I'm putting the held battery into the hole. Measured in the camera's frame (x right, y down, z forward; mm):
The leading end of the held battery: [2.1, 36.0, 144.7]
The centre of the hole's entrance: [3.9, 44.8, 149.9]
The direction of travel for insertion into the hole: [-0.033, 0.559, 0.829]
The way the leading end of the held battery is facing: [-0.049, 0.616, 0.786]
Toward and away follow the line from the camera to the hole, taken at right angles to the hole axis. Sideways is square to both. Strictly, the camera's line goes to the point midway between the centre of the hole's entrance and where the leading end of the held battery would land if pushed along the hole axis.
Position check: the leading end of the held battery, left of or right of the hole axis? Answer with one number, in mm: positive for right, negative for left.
-2.8
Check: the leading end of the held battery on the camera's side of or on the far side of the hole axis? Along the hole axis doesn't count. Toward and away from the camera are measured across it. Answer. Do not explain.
far side
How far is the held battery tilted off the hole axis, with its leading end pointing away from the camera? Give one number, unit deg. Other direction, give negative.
-4
